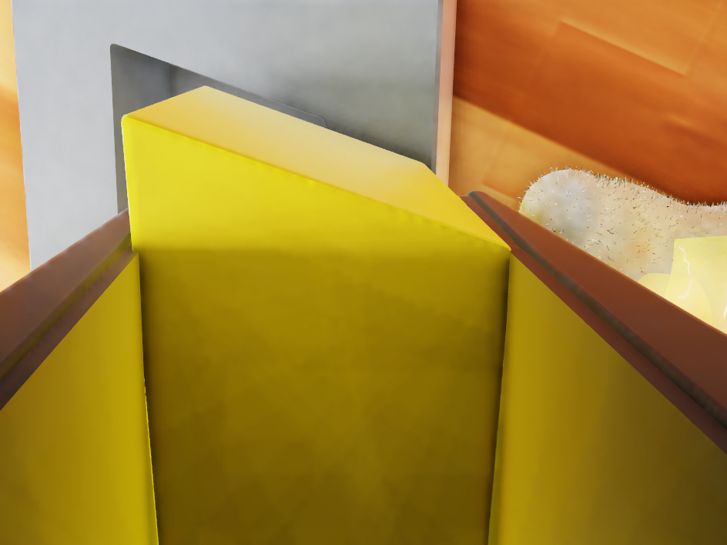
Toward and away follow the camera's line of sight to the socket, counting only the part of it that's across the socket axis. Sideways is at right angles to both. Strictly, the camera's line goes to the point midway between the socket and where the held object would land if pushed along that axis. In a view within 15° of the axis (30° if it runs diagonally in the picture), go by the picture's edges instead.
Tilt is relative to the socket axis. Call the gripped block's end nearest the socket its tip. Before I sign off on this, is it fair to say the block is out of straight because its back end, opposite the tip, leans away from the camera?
No
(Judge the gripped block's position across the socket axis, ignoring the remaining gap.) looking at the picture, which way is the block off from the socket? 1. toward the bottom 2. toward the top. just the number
1
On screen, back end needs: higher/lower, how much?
Higher, 13°
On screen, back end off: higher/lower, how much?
Lower, 13°
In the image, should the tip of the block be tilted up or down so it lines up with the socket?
down
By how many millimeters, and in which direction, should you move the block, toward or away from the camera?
12 mm away from the camera
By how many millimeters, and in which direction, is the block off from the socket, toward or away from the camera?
12 mm toward the camera
